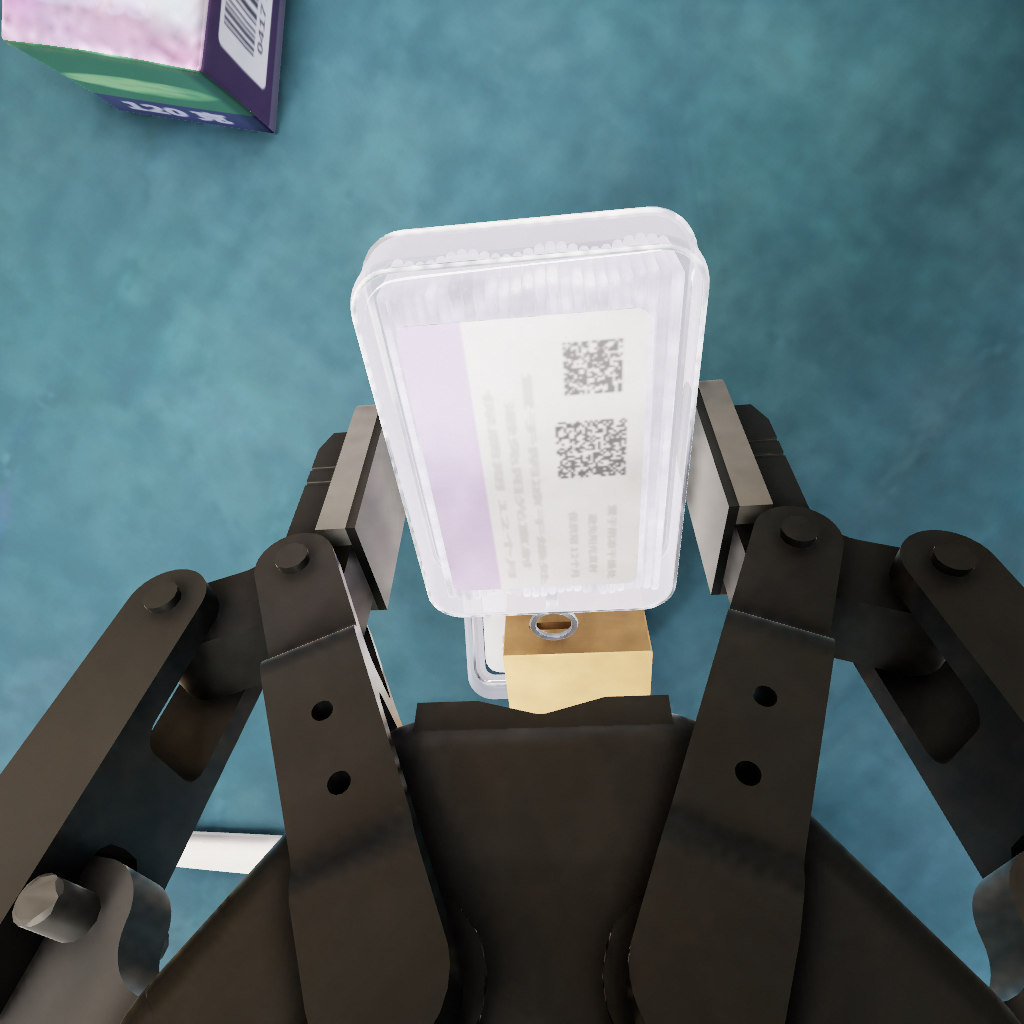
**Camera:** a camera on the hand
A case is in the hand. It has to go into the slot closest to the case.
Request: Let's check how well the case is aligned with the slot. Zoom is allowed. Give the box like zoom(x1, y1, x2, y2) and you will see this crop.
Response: zoom(410, 450, 660, 700)
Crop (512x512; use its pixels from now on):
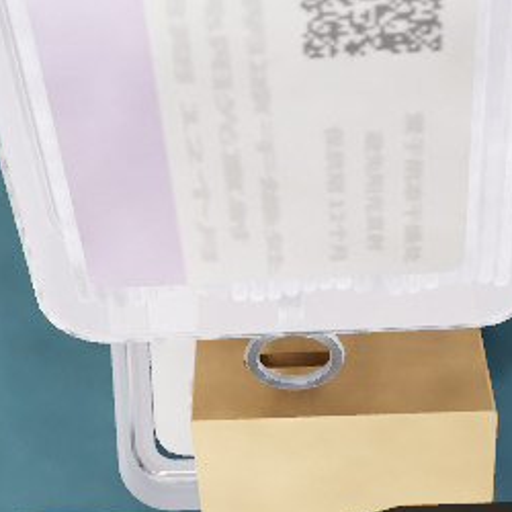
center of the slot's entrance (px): (293, 359)
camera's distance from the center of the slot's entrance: 17.6 cm
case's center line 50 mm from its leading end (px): (272, 89)
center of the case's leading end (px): (297, 387)
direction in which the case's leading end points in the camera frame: [0.10, 0.75, 0.65]
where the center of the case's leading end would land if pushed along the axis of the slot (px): (297, 393)
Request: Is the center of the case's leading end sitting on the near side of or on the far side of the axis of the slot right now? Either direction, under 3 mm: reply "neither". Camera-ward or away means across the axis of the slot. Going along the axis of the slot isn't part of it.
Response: near side
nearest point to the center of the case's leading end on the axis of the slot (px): (293, 353)
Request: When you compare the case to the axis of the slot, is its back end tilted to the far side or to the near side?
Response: near side
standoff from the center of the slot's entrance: 1.2 mm
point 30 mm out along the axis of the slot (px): (281, 180)
